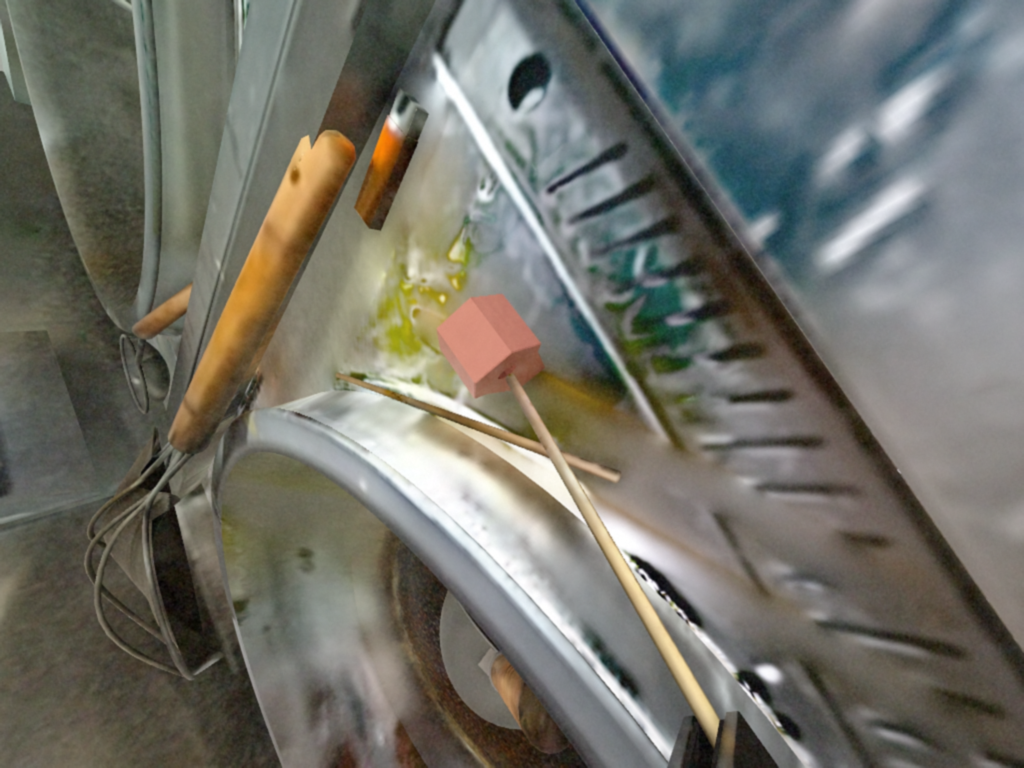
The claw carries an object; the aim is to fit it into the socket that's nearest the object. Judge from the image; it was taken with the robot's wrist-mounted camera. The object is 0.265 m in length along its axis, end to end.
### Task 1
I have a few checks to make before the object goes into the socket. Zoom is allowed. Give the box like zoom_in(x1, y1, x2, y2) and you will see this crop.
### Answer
zoom_in(480, 340, 580, 440)
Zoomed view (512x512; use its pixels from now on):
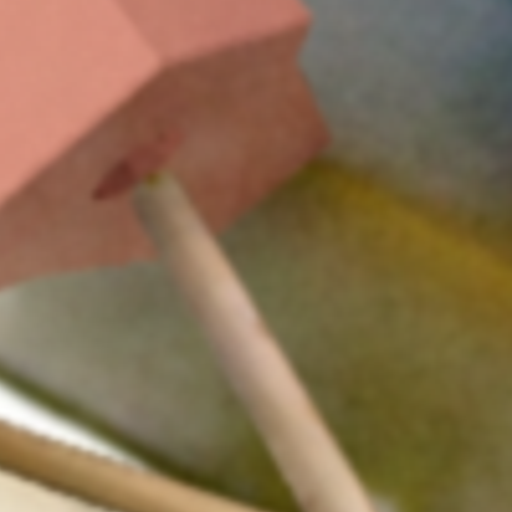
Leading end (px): [150, 182]
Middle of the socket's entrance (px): [139, 165]
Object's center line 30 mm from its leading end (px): [319, 475]
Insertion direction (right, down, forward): [-0.57, -0.78, 0.24]
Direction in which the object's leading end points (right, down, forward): [-0.45, -0.79, 0.41]
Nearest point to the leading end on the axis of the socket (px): [150, 180]
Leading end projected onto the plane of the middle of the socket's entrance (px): [138, 166]
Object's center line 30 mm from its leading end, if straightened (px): [357, 465]

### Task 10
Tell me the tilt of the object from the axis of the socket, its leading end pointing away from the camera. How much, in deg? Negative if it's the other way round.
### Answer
+11

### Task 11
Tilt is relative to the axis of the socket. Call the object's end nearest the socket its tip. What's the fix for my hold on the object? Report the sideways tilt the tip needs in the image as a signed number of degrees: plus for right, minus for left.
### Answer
-6°

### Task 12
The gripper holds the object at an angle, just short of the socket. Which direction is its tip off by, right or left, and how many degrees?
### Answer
Right, 6 degrees
